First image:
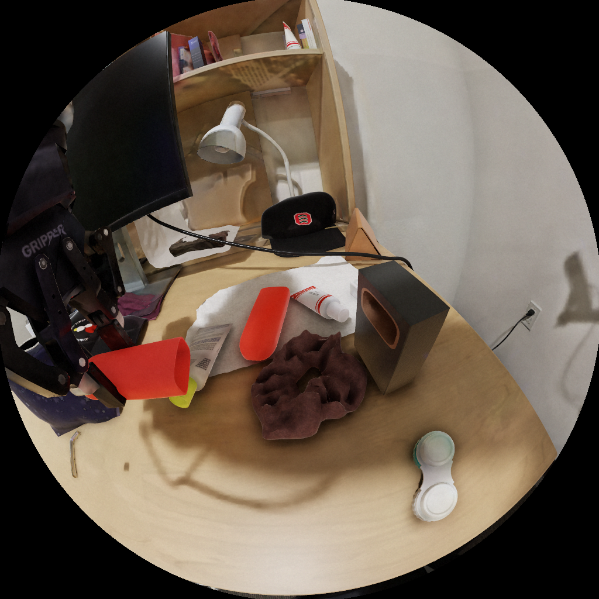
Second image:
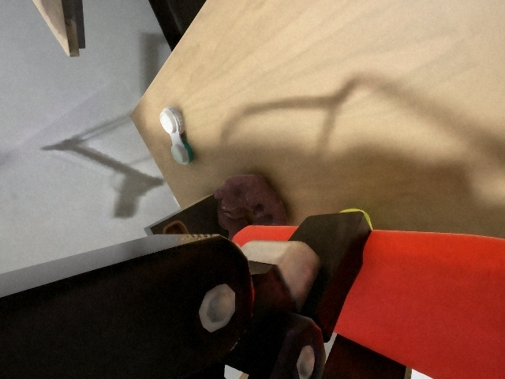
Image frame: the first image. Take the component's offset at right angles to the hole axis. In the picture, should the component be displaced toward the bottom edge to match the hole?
Yes
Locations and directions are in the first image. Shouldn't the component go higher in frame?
No
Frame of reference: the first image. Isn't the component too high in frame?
Yes
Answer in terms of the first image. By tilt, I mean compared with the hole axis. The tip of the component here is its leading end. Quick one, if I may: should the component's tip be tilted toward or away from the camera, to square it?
Toward
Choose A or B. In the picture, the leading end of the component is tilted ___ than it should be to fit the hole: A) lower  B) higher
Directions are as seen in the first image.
A
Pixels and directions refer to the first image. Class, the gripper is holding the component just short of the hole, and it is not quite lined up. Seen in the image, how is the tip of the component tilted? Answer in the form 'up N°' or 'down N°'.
down 2.7°
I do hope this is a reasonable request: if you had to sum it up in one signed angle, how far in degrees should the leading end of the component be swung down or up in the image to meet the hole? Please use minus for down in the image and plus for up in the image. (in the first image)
+2.7°
